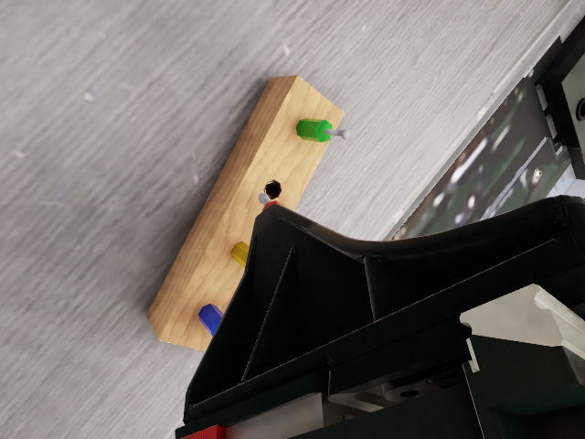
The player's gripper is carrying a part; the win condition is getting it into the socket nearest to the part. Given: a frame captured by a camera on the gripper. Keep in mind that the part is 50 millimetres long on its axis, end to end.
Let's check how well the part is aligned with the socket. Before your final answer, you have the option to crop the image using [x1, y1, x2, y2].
[200, 140, 300, 240]
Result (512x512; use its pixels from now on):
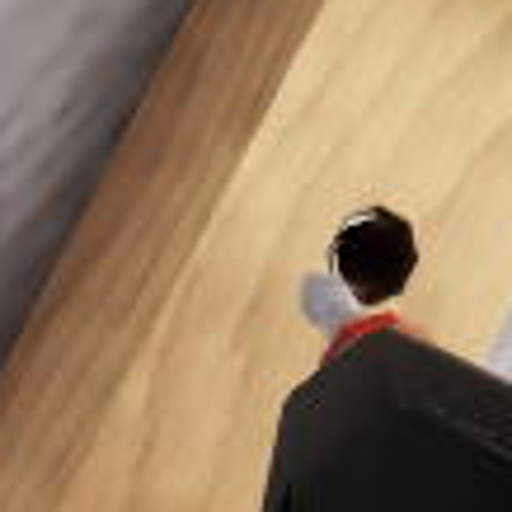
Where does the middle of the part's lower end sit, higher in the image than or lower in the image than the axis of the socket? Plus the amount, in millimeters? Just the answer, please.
4.0 mm lower
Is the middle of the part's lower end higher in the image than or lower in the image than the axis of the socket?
lower
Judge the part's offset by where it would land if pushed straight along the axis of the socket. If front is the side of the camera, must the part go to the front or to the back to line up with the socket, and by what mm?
To the back, 9.6 mm.
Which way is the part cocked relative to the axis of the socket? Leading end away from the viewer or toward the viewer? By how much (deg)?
3 deg away
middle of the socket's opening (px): (372, 256)
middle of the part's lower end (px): (309, 280)
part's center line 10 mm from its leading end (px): (346, 328)
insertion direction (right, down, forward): [-0.51, -0.24, 0.83]
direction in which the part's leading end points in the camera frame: [-0.36, -0.44, 0.82]
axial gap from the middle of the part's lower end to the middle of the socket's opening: 8.1 mm
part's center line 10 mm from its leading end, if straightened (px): (365, 303)
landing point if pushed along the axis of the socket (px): (268, 262)
